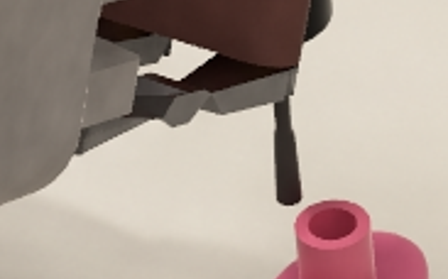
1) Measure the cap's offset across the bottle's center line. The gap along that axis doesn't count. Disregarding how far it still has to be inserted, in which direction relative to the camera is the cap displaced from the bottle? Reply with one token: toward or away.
away

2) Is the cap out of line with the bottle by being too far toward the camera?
No

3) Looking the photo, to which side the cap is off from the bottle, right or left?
Left

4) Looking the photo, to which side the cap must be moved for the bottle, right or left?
Right
